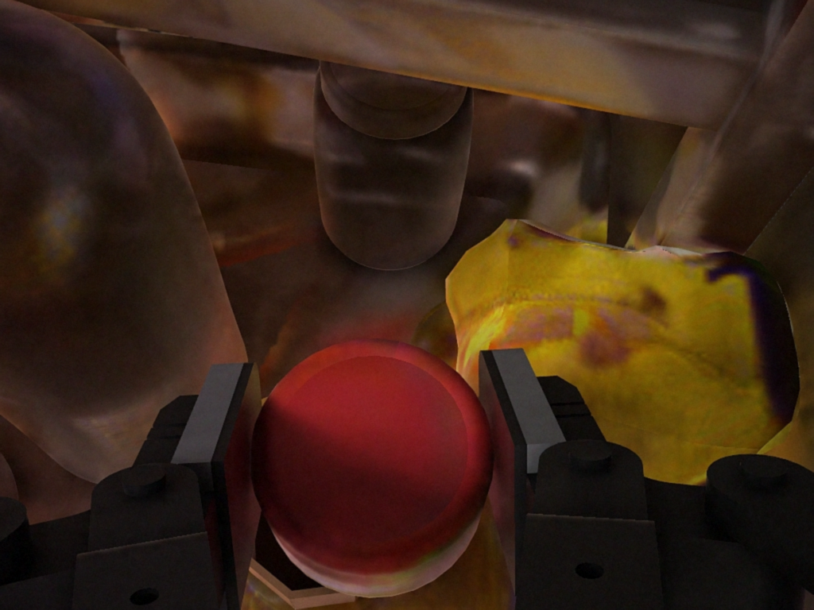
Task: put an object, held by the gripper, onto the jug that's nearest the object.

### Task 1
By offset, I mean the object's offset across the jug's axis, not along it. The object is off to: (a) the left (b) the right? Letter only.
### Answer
b
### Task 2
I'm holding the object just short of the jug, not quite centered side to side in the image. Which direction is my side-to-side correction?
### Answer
Leftward.
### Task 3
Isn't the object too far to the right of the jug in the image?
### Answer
Yes
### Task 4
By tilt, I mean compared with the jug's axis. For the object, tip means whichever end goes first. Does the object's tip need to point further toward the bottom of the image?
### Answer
No
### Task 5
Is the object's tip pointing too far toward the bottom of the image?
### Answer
Yes
